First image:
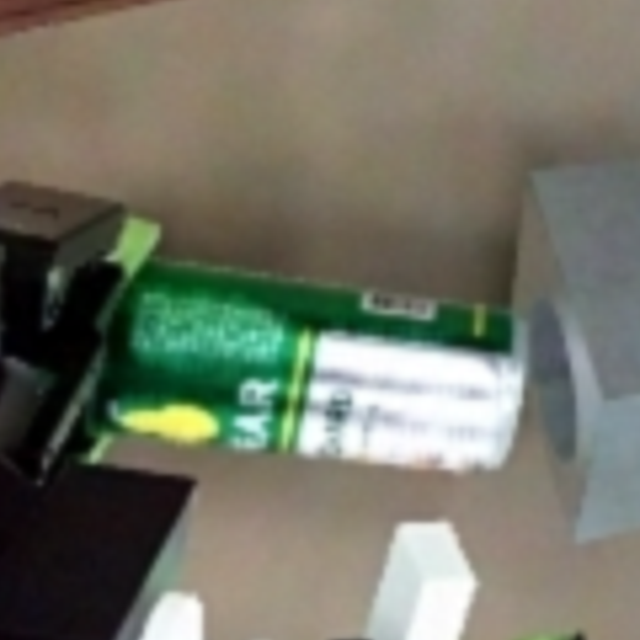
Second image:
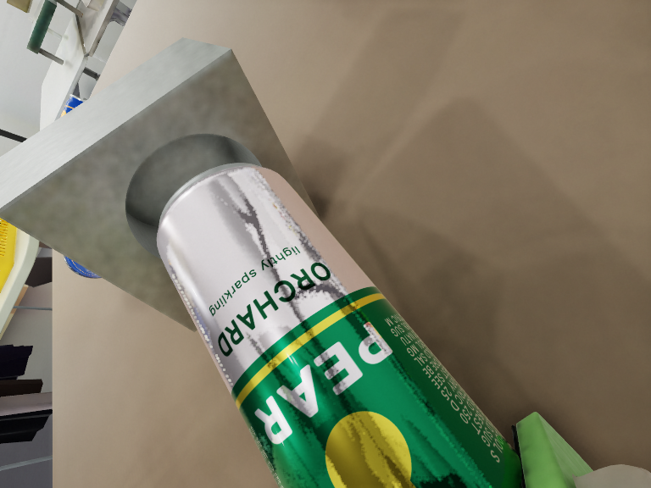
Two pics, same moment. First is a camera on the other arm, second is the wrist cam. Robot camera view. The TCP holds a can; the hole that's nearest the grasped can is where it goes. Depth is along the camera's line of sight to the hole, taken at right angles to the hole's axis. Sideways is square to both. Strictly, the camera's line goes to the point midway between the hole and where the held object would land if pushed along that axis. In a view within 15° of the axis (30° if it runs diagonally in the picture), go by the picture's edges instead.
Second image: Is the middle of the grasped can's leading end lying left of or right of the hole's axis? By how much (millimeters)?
Right, 2.7 mm
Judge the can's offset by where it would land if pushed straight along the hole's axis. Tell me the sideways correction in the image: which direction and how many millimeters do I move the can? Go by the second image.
Left, 2.7 mm
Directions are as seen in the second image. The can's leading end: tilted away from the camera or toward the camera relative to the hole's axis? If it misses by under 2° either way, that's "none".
Toward
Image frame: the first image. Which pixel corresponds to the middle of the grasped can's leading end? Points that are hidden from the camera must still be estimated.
x=513, y=392
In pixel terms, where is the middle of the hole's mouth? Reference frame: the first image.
x=553, y=379
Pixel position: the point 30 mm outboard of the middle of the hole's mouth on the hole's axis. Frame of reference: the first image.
x=459, y=397
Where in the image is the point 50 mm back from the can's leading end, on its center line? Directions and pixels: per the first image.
x=348, y=372
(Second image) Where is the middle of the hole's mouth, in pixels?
x=206, y=205
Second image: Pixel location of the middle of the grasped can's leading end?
x=223, y=213
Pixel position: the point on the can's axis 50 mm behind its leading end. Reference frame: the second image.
x=294, y=317
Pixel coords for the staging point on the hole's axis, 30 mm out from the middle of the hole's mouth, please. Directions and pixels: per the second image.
x=238, y=239
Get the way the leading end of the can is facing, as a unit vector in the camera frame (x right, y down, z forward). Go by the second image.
[-0.58, -0.71, 0.40]
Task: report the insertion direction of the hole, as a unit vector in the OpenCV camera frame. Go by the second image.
[-0.61, -0.48, 0.63]
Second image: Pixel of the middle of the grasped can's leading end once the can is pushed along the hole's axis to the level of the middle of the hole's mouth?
x=210, y=200
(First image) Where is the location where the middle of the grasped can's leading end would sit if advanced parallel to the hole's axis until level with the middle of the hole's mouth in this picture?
x=552, y=385
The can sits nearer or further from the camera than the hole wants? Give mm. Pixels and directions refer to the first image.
Further, 2.0 mm.
